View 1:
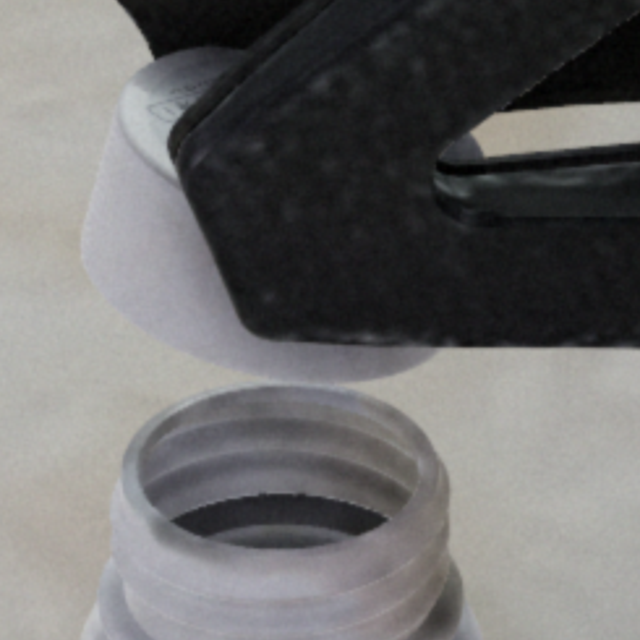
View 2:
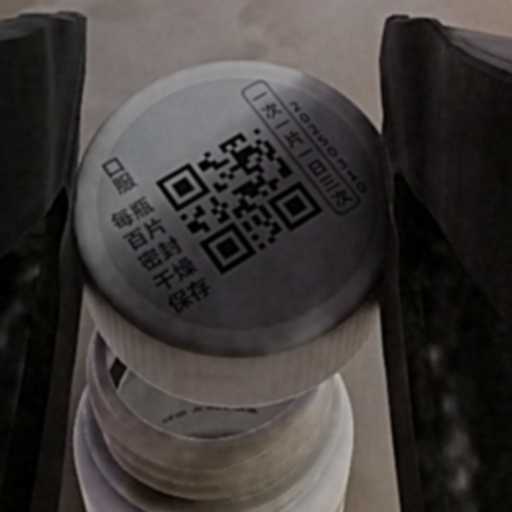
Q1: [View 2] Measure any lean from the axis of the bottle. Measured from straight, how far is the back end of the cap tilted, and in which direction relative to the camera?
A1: 12°, toward the camera

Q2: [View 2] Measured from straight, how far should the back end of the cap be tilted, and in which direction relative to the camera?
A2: 12°, away from the camera

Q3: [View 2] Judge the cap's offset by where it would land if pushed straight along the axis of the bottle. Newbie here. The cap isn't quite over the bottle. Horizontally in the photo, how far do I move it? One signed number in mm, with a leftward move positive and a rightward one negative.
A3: +3 mm

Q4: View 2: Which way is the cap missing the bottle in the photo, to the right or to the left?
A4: It's missing it to the right.

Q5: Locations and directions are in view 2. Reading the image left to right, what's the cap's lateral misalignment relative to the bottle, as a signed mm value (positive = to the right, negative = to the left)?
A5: +3 mm
